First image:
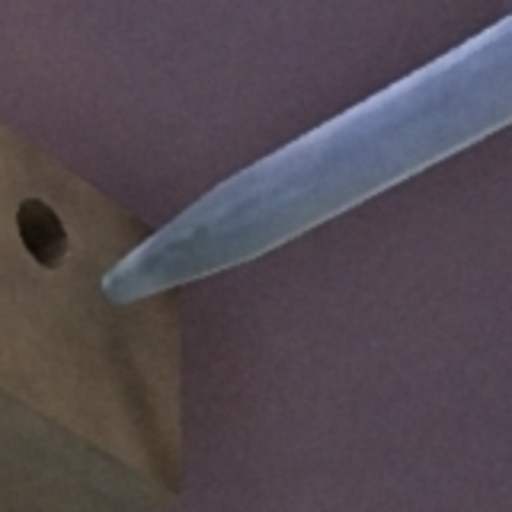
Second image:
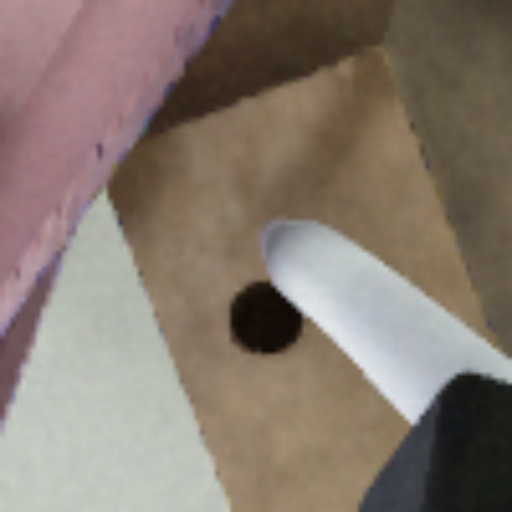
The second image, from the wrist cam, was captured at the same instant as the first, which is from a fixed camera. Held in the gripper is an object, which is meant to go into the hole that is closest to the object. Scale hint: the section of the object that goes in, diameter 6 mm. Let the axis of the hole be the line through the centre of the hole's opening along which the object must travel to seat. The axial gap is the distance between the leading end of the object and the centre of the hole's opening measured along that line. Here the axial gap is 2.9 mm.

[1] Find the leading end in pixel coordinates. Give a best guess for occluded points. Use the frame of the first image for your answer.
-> (116, 287)
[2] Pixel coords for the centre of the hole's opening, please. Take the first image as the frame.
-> (43, 233)
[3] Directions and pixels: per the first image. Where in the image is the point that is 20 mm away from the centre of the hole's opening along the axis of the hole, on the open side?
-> (233, 137)
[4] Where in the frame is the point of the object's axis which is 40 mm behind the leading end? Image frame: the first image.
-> (468, 86)
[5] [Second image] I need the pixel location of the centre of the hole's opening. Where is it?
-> (264, 319)
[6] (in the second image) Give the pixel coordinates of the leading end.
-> (276, 237)
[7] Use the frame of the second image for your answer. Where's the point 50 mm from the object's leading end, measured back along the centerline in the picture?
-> (389, 337)
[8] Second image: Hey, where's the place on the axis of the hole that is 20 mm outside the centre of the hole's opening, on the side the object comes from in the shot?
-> (260, 324)
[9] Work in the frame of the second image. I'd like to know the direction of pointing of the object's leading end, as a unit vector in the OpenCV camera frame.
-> [-0.21, -0.15, 0.97]
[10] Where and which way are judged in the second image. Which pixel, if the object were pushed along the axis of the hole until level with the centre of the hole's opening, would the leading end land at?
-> (276, 237)
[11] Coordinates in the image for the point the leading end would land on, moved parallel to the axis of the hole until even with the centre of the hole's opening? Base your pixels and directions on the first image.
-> (90, 299)
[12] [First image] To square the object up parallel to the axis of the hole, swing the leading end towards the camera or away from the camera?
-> Towards
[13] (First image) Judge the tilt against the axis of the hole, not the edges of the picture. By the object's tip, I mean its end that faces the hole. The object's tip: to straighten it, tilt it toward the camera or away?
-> Toward, by 12°.
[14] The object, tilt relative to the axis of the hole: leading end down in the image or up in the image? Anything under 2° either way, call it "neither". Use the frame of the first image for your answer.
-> Down
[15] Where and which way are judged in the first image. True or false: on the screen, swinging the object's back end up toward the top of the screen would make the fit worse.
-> True
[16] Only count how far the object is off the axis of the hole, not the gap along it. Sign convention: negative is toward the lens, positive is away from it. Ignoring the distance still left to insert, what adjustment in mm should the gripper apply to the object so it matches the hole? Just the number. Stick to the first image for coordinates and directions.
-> -2
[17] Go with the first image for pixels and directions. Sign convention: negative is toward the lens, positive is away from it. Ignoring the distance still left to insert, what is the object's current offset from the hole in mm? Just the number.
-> 2
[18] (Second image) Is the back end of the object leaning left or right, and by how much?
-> Right, 10°
